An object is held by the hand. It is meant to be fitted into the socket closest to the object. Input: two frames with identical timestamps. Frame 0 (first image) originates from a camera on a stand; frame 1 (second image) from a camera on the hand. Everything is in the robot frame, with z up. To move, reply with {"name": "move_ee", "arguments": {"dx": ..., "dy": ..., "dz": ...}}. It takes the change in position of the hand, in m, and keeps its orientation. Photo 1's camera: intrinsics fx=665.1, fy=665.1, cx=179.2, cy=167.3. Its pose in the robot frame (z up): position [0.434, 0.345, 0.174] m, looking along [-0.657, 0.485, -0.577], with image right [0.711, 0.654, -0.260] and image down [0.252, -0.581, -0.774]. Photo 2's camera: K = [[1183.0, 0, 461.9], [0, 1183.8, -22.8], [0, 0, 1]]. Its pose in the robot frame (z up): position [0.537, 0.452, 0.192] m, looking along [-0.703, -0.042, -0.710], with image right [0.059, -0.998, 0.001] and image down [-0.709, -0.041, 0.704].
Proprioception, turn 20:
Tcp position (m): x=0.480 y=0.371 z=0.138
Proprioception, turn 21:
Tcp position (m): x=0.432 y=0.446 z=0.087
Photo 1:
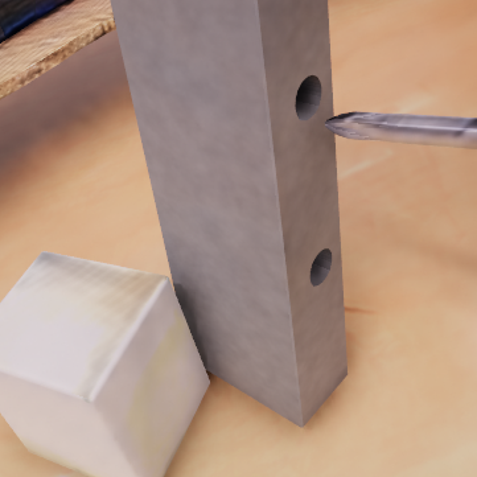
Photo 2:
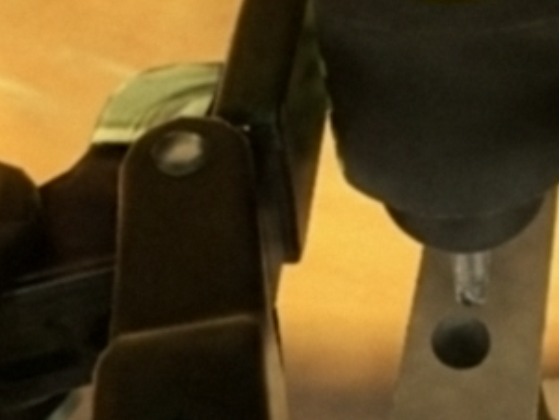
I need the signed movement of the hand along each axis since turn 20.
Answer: x=-0.048 y=0.075 z=-0.051

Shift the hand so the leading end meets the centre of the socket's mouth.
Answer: {"name": "move_ee", "arguments": {"dx": -0.005, "dy": 0.002, "dz": 0.004}}

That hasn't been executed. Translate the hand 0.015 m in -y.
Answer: {"name": "move_ee", "arguments": {"dx": 0.000, "dy": -0.015, "dz": 0.000}}
